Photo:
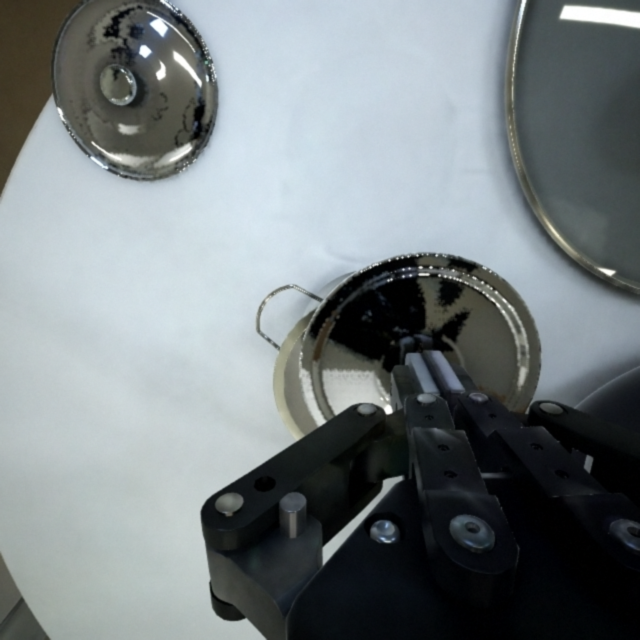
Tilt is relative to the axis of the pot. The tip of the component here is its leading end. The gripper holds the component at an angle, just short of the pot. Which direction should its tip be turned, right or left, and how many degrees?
Right, 3.1 degrees
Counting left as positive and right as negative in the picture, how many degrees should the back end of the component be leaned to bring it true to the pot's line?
3.1°
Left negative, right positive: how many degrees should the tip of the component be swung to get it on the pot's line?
3.1°
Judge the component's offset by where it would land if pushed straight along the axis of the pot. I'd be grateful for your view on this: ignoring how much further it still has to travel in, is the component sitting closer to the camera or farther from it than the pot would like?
closer
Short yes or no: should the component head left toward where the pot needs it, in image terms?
Yes
